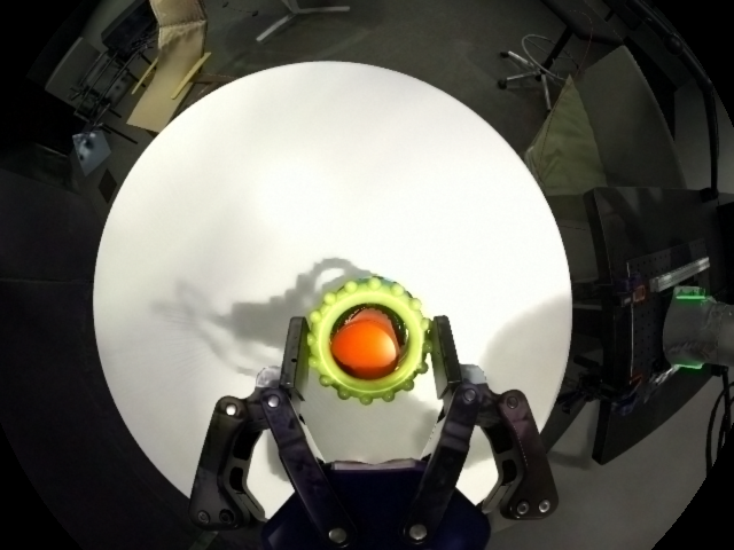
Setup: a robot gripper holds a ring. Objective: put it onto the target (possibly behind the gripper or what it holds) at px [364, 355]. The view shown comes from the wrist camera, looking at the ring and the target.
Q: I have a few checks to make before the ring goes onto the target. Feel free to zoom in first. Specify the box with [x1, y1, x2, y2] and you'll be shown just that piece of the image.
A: [290, 200, 480, 390]
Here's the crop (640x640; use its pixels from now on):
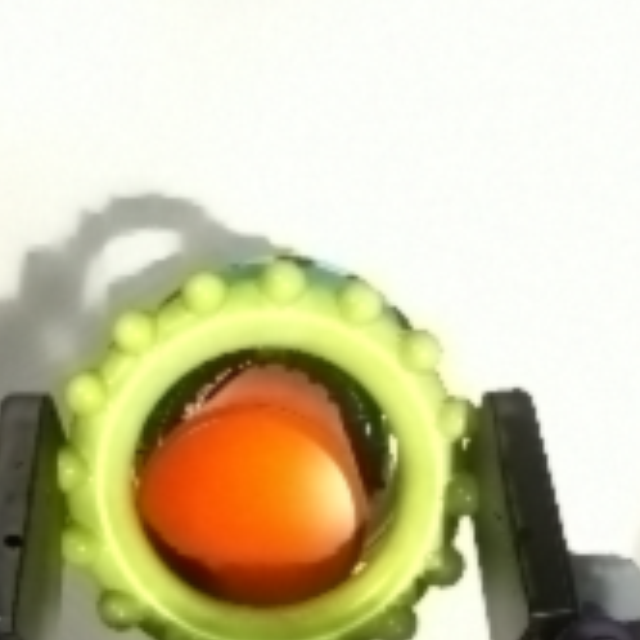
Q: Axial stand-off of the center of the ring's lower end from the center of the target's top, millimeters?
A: Unclear when looking along the axis: about 0 to 15 mm. A side view would help.
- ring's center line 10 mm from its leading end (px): (267, 485)
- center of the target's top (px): (248, 524)
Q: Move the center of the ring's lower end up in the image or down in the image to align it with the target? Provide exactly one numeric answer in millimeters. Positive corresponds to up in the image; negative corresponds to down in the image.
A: -9.5
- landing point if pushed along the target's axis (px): (266, 469)
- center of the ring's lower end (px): (265, 473)
